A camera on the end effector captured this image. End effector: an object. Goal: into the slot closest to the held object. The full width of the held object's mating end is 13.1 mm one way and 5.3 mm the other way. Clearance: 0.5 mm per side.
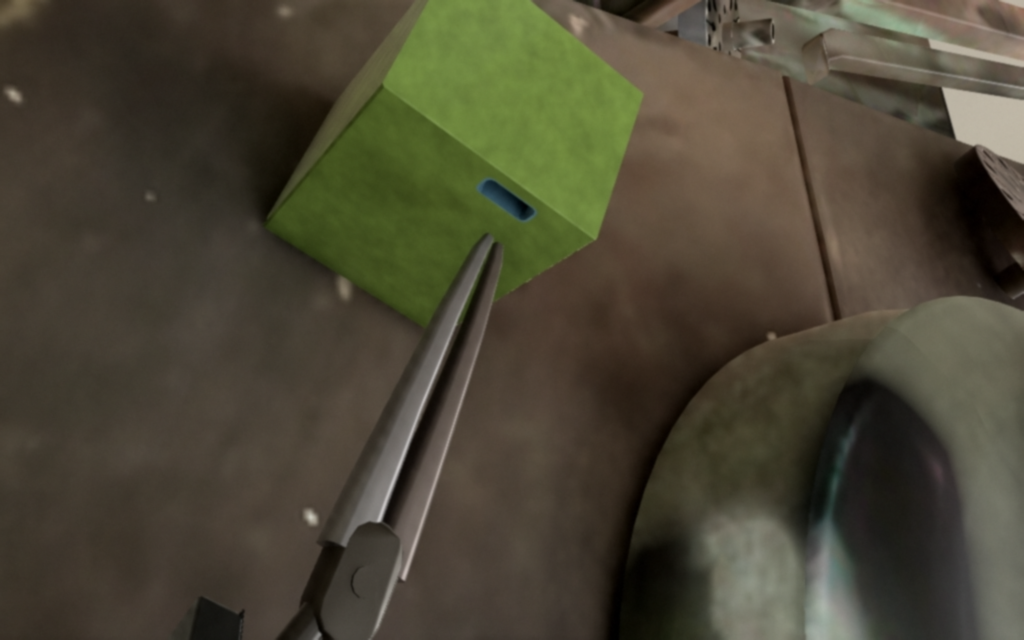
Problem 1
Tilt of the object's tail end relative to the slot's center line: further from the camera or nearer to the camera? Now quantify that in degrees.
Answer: further, 2 degrees
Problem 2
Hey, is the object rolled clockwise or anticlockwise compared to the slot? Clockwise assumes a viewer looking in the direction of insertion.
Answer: clockwise
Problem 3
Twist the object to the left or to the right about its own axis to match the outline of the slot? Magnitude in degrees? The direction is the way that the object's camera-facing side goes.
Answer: left, 9 degrees
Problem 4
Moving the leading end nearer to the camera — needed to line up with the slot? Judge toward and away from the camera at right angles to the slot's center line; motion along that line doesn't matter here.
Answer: yes
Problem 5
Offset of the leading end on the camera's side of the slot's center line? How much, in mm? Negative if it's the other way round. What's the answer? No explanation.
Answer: -8
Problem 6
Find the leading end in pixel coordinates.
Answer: [493, 240]
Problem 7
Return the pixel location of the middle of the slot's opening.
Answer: [506, 200]
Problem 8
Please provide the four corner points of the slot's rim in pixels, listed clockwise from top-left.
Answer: [476, 189], [490, 177], [537, 211], [522, 222]
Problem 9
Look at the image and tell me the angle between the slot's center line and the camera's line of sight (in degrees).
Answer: 51 degrees
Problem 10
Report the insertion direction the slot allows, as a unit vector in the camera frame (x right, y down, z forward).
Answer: [0.29, -0.80, 0.53]
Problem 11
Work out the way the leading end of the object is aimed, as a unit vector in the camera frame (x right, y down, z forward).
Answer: [0.30, -0.81, 0.50]
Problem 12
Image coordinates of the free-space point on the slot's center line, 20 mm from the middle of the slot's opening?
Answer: [480, 265]
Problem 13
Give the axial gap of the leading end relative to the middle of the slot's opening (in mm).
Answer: 6 mm
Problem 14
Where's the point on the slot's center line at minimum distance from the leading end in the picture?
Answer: [498, 220]
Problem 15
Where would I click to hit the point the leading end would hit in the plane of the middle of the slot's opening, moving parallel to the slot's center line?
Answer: [501, 220]
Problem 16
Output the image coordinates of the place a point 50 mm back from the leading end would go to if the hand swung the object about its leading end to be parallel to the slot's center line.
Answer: [420, 418]
